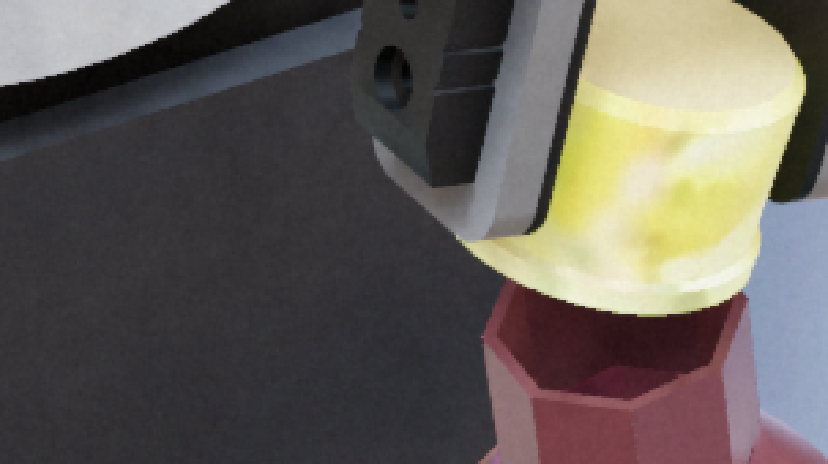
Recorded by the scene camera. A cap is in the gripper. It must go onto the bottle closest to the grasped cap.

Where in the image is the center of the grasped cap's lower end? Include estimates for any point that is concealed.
(595, 230)
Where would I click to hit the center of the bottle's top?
(614, 316)
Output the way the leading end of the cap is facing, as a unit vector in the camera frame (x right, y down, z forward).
[-0.26, 0.84, 0.48]
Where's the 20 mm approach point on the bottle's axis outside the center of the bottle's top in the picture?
(597, 174)
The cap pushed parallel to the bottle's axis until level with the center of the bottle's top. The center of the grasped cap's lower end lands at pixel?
(605, 318)
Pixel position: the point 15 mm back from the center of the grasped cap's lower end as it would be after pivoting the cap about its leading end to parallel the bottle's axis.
(582, 120)
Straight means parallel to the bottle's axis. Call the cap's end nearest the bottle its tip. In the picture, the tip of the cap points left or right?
left
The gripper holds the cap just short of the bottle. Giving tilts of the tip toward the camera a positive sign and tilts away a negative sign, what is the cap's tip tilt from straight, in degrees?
+12°
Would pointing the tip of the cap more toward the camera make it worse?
Yes
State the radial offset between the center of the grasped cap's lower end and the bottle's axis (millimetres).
0.9
